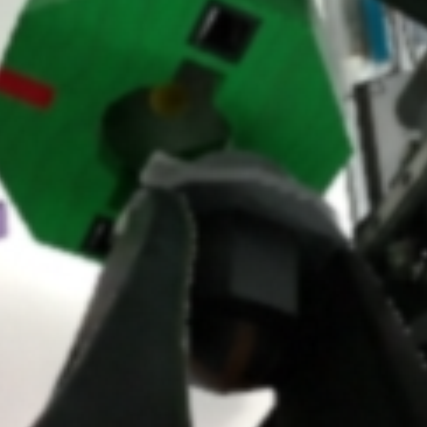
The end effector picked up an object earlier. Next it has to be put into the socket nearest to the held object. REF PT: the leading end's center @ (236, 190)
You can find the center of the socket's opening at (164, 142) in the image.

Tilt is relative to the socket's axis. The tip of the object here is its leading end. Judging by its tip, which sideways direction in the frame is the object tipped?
Right
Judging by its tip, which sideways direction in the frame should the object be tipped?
Left
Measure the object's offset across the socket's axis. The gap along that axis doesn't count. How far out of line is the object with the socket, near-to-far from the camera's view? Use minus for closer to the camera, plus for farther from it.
+6 mm
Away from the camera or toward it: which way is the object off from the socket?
away
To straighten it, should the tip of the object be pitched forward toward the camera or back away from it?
The tip should be pitched back away from the camera.
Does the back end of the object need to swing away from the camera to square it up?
No
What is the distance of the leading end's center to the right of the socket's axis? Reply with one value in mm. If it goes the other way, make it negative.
14
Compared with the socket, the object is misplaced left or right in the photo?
Right
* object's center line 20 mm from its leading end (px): (230, 282)
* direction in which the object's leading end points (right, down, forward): [0.05, -0.61, 0.79]
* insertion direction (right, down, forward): [0.00, -0.46, 0.89]
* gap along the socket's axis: 6 mm
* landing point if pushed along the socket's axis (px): (236, 170)
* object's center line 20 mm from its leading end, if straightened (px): (237, 267)
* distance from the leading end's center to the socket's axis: 15 mm
